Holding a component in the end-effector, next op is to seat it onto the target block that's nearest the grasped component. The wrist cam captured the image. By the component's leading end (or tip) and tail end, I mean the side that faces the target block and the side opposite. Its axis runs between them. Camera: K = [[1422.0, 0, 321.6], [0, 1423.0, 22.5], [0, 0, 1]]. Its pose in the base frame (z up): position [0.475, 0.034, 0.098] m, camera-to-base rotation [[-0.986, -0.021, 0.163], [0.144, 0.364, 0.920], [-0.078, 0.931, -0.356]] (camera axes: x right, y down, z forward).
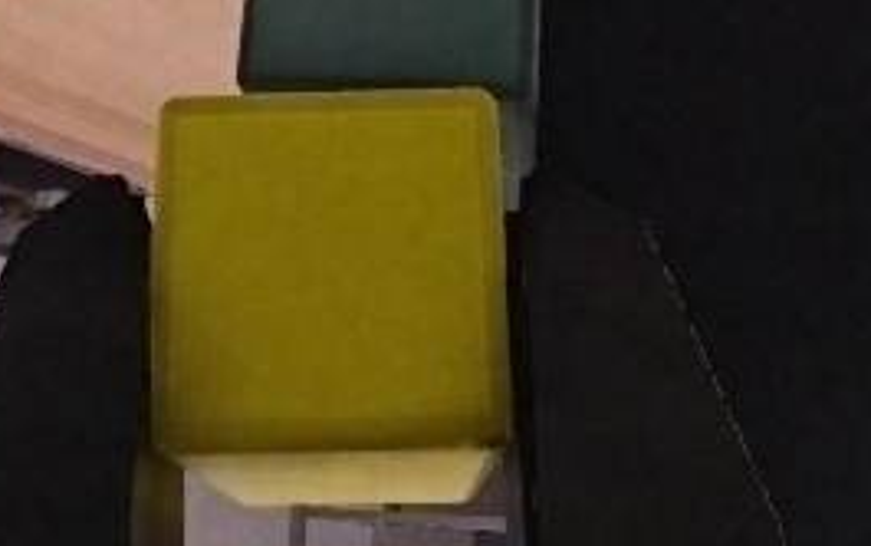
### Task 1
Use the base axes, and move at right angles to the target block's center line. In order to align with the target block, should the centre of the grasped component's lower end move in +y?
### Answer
yes
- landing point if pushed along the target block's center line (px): (344, 128)

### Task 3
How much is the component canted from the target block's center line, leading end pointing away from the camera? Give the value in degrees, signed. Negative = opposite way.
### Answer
+1
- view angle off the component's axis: 74 deg

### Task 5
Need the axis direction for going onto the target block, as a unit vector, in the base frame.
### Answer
[0.00, 0.00, -1.00]
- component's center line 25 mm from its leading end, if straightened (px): (320, 437)
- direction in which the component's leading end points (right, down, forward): [-0.01, -0.92, 0.38]
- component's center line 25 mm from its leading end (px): (344, 437)
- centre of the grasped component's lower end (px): (339, 184)

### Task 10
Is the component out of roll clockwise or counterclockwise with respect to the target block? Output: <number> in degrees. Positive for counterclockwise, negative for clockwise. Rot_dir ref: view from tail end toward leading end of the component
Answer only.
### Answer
-5

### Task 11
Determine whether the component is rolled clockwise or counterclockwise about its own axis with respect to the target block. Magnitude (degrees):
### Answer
clockwise, 5 deg
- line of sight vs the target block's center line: 74 deg
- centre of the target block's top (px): (394, 137)
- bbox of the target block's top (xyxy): [229, 88, 535, 179]

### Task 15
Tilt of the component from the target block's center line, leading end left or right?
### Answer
left

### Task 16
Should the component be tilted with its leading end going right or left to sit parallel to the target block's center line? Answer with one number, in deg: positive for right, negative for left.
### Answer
+5

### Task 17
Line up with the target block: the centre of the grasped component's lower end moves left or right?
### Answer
right

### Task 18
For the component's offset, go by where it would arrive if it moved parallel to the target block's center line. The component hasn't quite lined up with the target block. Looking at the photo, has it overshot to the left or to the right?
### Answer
It has overshot to the left.

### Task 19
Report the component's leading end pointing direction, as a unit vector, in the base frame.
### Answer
[0.09, 0.01, -1.00]

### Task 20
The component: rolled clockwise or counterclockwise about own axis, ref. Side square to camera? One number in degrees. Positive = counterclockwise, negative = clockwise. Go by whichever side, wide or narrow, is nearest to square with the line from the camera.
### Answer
+2

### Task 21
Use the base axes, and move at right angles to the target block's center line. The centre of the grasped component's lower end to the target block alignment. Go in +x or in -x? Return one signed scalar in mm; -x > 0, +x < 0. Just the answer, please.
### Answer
+4.9

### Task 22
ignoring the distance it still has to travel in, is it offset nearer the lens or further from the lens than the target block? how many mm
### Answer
nearer the lens, 2.1 mm

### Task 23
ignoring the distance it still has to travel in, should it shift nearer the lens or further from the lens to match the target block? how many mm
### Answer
further from the lens, 2.1 mm
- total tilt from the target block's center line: 5 deg
